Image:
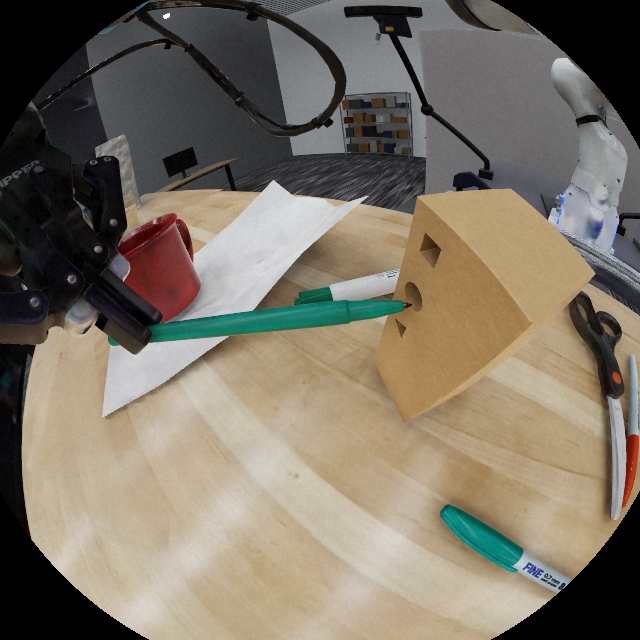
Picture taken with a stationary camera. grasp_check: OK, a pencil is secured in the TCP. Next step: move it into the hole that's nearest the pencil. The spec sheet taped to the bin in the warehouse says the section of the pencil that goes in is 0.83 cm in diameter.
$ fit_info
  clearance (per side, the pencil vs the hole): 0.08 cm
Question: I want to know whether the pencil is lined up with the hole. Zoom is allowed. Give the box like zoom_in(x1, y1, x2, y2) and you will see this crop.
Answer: zoom_in(340, 260, 470, 390)
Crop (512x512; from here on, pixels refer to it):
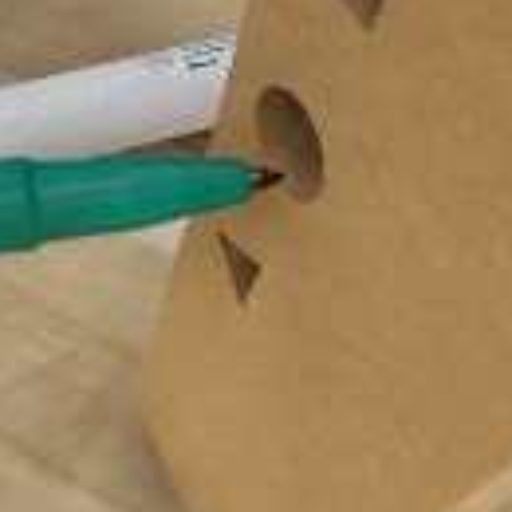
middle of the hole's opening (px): x=288, y=144
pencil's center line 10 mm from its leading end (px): x=167, y=189
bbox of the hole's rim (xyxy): [255, 85, 324, 203]
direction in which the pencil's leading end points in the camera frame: [0.98, -0.10, -0.18]

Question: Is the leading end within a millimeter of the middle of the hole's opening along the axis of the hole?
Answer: yes
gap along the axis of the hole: 0.2 mm
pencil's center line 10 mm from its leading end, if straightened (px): x=181, y=214
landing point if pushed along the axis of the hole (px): x=285, y=176

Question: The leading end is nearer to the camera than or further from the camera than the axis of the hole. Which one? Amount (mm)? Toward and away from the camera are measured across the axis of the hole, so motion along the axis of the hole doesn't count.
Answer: further, 2.4 mm

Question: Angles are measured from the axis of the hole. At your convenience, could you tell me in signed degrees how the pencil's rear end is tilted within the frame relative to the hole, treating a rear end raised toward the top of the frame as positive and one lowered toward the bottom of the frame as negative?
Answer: +13°

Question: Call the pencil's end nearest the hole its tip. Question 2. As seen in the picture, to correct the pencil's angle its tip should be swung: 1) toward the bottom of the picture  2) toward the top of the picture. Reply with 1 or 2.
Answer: 2

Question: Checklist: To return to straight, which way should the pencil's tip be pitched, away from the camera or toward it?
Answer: The tip should be pitched 17° away from the camera.

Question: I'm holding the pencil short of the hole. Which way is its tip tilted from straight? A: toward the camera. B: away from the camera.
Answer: A
